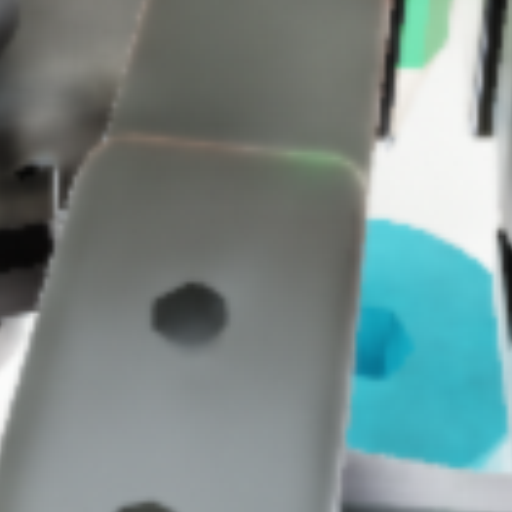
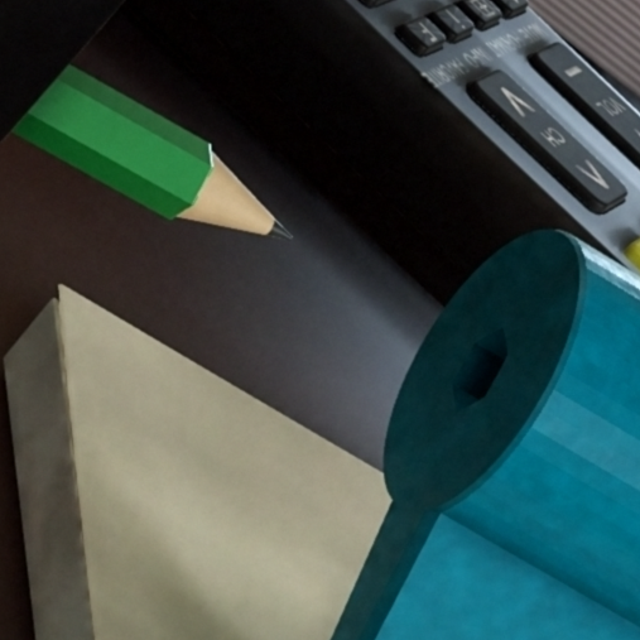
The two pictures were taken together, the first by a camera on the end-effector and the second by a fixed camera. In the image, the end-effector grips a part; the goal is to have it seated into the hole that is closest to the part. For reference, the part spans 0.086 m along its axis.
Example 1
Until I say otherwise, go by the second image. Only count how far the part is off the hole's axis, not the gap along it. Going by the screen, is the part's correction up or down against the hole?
The correction is down on the screen.
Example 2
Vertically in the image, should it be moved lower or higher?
Lower
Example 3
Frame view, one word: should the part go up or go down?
down
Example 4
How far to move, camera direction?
1 mm away from the camera.
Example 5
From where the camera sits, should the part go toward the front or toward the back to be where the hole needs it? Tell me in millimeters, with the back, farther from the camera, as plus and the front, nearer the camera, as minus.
+1 mm
